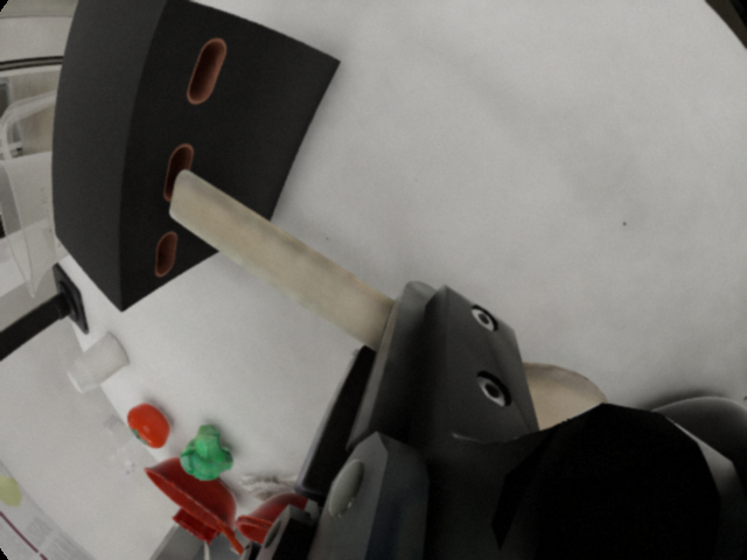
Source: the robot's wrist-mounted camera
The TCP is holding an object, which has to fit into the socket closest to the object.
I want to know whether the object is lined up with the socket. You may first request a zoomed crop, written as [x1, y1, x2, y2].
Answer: [0, 100, 280, 380]
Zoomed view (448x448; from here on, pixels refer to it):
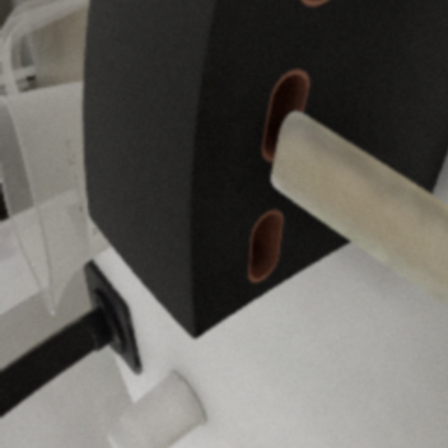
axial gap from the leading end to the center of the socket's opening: 8.2 mm
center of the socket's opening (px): [285, 116]
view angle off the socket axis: 50 deg
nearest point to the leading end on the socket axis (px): [316, 137]
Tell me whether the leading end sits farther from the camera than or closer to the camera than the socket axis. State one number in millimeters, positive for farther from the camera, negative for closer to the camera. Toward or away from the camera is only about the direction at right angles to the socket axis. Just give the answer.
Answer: -5.9
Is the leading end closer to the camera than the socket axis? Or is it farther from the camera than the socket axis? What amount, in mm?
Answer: 5.9 mm closer
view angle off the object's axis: 55 deg
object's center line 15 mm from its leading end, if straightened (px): [351, 195]
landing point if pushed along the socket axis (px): [252, 125]
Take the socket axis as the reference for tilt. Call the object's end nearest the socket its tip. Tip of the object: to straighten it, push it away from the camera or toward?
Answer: Away
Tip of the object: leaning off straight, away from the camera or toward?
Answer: Toward
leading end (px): [283, 147]
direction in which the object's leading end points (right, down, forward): [-0.85, -0.53, -0.05]
